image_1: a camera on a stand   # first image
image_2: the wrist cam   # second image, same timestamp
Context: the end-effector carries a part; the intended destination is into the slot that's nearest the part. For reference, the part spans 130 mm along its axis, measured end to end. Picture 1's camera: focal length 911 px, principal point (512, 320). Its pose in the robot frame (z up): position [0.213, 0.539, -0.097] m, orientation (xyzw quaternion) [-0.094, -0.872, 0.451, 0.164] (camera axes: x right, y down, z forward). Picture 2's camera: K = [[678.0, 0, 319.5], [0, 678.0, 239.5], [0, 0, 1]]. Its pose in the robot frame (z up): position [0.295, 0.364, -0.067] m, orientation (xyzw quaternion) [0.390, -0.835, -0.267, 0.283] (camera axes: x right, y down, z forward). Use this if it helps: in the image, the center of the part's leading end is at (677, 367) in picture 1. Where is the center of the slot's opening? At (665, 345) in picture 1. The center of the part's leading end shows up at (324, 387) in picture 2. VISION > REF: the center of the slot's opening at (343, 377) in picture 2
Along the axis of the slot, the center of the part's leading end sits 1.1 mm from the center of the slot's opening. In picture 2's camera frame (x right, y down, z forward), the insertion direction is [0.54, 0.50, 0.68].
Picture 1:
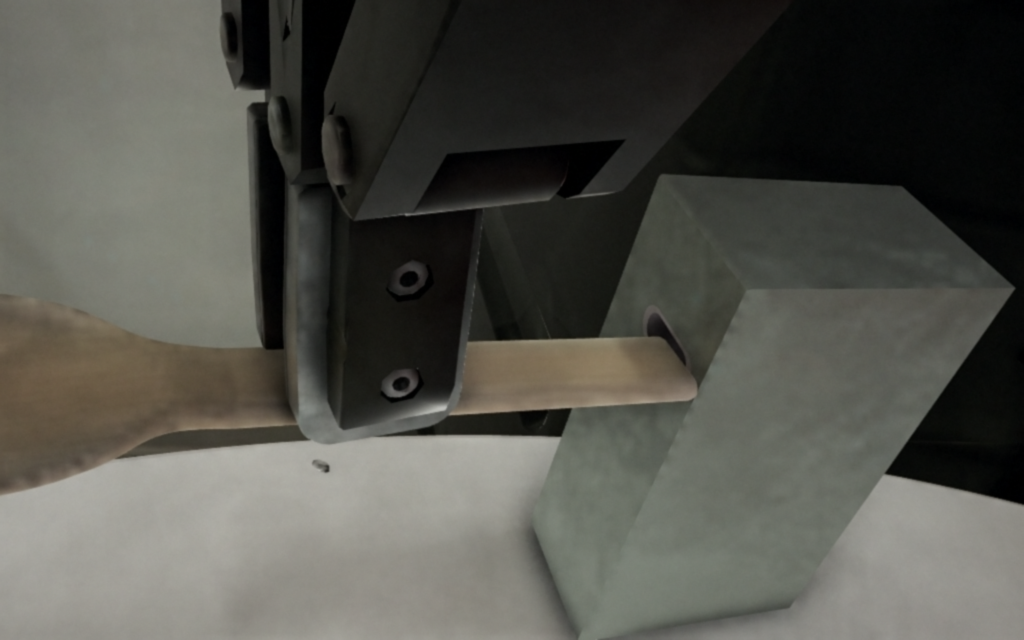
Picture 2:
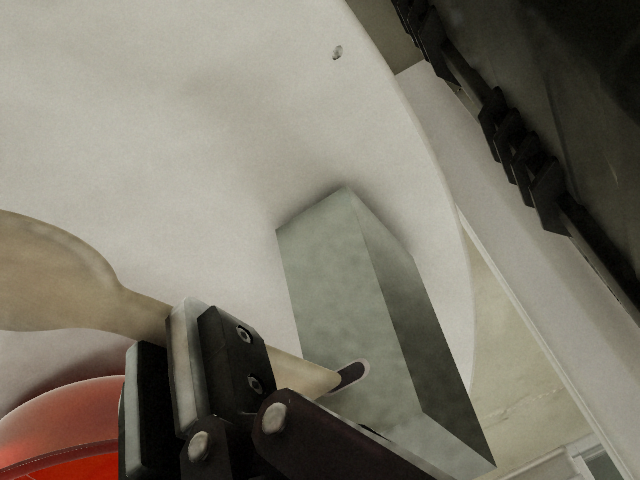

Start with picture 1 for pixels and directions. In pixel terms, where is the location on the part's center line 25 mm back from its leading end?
(553, 372)

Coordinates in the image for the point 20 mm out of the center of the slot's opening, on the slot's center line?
(562, 349)

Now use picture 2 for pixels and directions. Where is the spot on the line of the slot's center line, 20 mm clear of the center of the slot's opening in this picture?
(308, 352)

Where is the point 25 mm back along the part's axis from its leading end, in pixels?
(272, 368)

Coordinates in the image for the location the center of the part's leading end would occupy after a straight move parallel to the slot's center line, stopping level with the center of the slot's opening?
(326, 389)

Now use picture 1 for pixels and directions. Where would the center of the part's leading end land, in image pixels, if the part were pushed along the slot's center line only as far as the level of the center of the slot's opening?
(683, 367)

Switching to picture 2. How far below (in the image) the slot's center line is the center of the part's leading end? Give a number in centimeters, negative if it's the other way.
0.6

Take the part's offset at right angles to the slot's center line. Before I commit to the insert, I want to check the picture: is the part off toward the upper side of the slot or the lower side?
It's off toward the lower side in the picture.

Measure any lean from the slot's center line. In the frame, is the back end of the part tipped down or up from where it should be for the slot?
down

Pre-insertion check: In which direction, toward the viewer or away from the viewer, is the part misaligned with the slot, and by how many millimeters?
Away from the viewer, 3 mm

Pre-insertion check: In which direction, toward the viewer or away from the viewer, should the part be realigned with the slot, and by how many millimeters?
Toward the viewer, 3 mm

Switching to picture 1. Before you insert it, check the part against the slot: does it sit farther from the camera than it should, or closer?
Closer

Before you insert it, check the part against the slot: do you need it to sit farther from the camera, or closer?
Farther
